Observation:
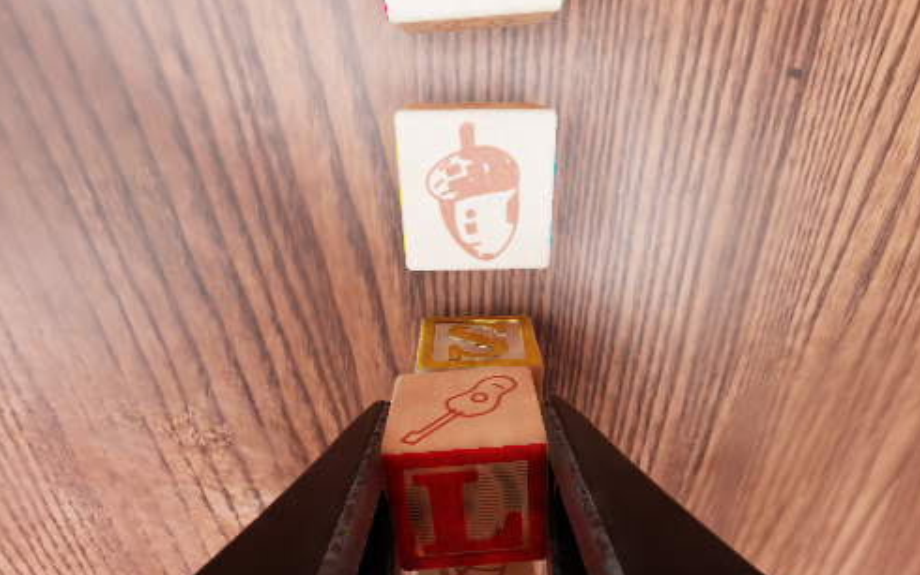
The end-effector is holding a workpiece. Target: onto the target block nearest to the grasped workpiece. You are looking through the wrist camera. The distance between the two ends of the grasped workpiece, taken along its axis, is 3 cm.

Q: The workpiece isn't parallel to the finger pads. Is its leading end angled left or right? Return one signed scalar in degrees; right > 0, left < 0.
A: -1
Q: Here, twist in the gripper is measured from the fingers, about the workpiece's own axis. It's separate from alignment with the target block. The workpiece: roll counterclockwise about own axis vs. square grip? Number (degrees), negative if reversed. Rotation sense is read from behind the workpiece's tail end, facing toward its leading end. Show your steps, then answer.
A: Across its leading end, its midline runs from (404, 427) to (530, 418)
Square in the fingers, that would run from (404, 425) to (530, 420)
So it's rolled about 2° counterclockwise
Answer: 2
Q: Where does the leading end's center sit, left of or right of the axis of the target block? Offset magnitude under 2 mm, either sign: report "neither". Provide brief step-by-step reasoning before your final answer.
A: Leading end at (467, 423), target block at (480, 421)
Gap along the axis ≈ 1.9 mm
Pushed straight on, it lands at (467, 418)
Its miss has a component of 13.2 px left
Scale that way ≈ 4.17 px/mm
Offset = 13.2 / 4.17 = 3.2 mm
Answer: Left
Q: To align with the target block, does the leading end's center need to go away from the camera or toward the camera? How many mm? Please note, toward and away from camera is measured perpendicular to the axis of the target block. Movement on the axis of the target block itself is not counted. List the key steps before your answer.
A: Leading end at (467, 423), target block at (480, 421)
Gap along the axis ≈ 1.9 mm
Pushed straight on, it lands at (467, 418)
Its miss has a component of 3.0 px toward the camera
Scale that way ≈ 3.44 px/mm
Offset = 3.0 / 3.44 = 0.9 mm
Answer: Away, 0.9 mm
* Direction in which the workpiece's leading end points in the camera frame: [-0.06, -0.47, 0.88]
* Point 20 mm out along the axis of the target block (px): (484, 476)
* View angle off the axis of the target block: 35°
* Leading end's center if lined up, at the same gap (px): (481, 425)
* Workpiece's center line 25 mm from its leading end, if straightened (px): (469, 497)
